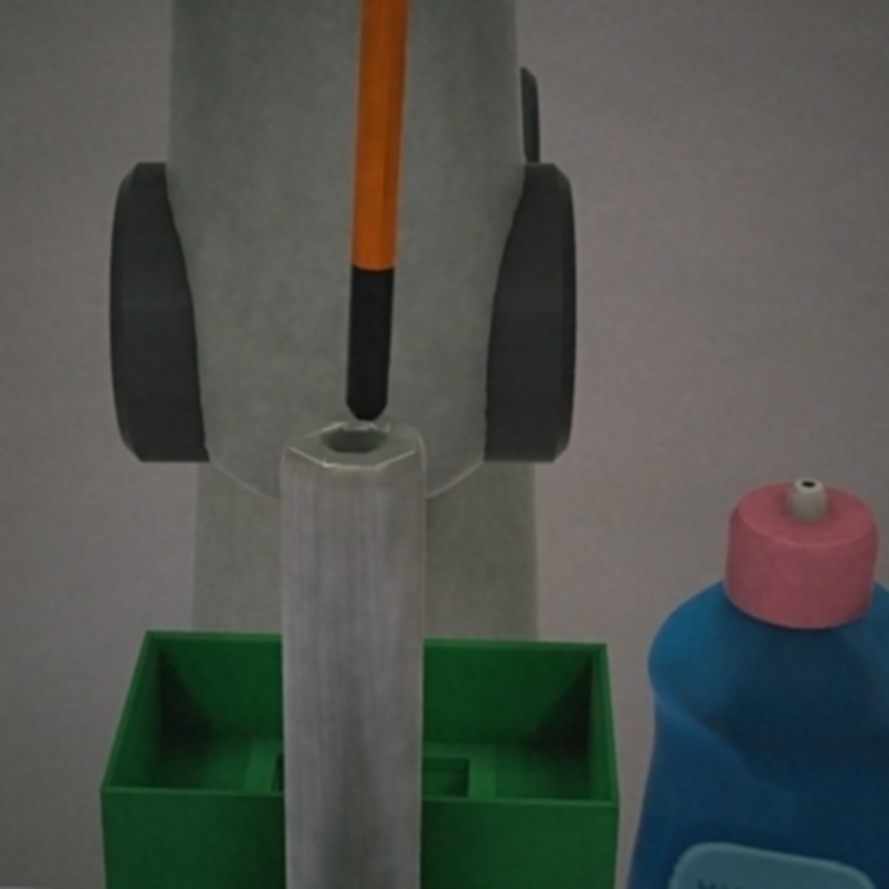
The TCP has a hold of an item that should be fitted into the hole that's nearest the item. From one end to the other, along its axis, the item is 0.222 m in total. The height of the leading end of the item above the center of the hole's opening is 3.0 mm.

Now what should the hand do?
Tilt the item's top 2° left, pivoting on its leading end. Shift the item 2 mm left and 2 mm toward the camera. Then push it straight in.
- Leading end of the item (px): x=366, y=417
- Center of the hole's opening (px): x=353, y=437
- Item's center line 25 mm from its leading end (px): x=372, y=277
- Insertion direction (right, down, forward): [-0.02, 0.90, 0.44]
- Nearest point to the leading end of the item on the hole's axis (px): x=353, y=421
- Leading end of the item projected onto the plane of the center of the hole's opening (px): x=366, y=433
